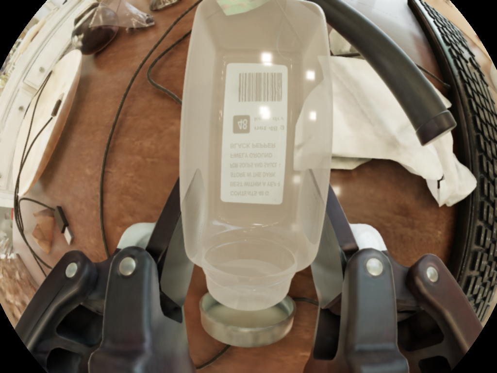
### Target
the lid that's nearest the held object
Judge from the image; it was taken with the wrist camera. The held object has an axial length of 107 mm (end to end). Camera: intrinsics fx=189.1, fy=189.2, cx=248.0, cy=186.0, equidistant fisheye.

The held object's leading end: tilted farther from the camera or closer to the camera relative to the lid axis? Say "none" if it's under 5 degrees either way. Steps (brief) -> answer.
If it were straight, the held object would be seen about 69° from end-on
It's seen about 51° from end-on
Its rear end leans 69 - 51 = 18° closer to the camera, so its leading end points farther from the camera
Answer: Farther

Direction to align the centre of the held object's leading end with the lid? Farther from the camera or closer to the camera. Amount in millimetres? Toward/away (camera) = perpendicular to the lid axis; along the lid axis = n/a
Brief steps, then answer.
Leading end at [248, 281], lid at [248, 303]
Gap along the axis ≈ 12.8 mm
Pushed straight in, it lands at [247, 306]
Its miss has a component of 3.0 px closer to the camera
Scale that way ≈ 0.96 px/mm
Offset = 3.0 / 0.96 = 3.1 mm
Answer: 3.1 mm farther

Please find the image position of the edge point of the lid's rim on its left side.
[203, 298]

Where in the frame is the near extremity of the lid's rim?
[246, 327]

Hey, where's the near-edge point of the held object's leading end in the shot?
[246, 311]

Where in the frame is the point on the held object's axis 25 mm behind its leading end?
[251, 230]

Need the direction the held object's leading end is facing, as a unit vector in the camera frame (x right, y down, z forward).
[-0.04, 0.98, 0.18]
